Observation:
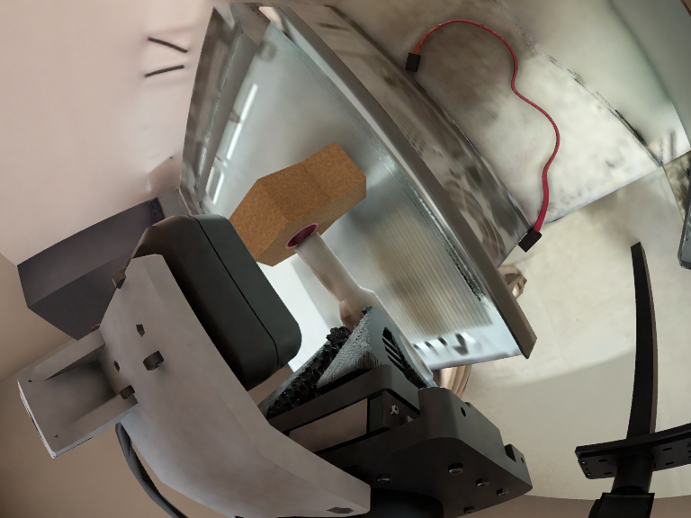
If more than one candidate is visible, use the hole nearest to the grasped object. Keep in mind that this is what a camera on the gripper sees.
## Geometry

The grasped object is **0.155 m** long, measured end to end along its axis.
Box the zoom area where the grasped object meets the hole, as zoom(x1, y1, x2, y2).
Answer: zoom(260, 220, 380, 340)
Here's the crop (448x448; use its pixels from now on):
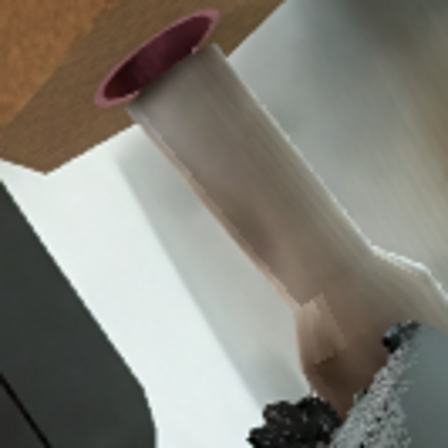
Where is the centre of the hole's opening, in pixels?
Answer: [157, 58]
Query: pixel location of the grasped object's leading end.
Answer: [169, 74]
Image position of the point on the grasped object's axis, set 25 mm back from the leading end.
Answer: [267, 208]
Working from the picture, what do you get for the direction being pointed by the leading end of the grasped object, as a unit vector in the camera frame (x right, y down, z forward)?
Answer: [-0.60, -0.80, 0.04]
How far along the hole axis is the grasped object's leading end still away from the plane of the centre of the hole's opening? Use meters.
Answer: 0.0025 m
